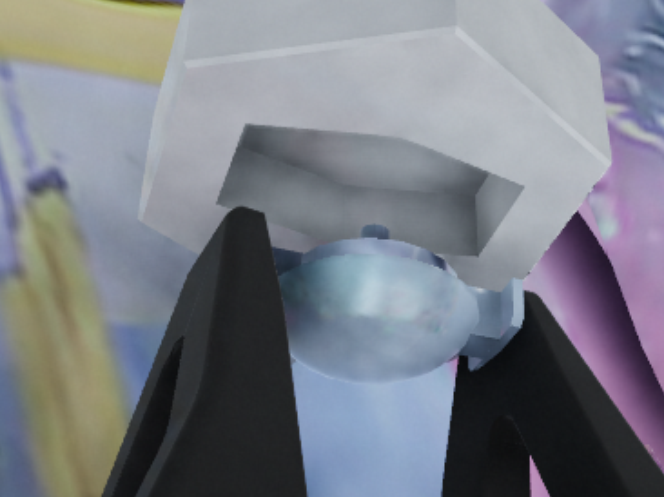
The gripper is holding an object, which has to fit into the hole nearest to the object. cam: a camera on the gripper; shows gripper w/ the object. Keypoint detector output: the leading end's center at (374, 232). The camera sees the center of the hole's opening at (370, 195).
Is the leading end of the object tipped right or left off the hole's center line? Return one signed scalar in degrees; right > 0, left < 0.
1
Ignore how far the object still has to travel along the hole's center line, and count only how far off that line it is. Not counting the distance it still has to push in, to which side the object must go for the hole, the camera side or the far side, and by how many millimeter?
To the camera side, 2 mm.
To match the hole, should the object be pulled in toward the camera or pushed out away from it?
Pulled in
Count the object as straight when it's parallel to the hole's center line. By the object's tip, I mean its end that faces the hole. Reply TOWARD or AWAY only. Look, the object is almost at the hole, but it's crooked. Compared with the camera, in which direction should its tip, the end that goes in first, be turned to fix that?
AWAY
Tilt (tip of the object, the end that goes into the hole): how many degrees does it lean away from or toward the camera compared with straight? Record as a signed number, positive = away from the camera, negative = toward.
-3°
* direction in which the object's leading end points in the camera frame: [-0.01, -0.84, 0.54]
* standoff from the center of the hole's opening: 4 mm
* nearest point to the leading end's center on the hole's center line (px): (369, 224)
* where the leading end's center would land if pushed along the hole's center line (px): (375, 203)
